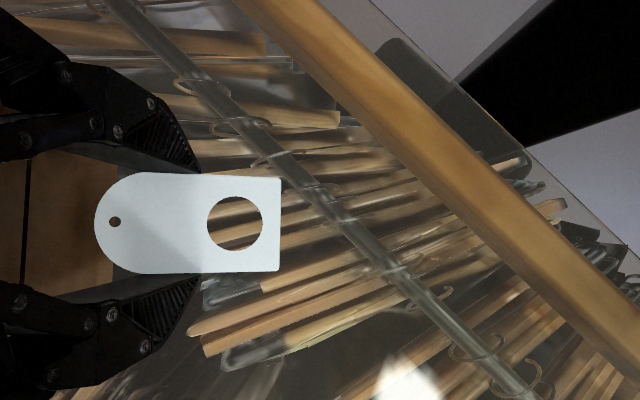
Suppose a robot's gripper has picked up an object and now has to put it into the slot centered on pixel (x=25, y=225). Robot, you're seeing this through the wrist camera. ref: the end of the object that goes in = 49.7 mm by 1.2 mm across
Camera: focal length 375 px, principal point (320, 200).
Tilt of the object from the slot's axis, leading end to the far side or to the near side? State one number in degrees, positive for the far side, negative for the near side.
-13
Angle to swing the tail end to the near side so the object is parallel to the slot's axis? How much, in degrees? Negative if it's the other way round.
+13
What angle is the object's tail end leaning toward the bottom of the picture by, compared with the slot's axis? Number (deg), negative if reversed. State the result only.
0
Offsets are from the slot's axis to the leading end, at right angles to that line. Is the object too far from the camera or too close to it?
Too far from the camera, by 32.6 mm.
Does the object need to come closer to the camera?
Yes.
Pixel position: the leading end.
(94, 221)
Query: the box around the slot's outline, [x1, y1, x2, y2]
[18, 158, 31, 294]
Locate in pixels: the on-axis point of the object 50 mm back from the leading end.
(205, 223)
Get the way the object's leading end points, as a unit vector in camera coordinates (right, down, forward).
[-0.96, -0.03, -0.29]
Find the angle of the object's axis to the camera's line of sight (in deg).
76°
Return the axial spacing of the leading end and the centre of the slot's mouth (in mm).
8.7 mm
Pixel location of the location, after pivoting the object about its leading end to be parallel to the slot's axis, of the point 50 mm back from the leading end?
(202, 222)
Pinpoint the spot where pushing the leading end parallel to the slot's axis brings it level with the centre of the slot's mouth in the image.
(75, 221)
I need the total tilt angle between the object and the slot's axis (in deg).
13°
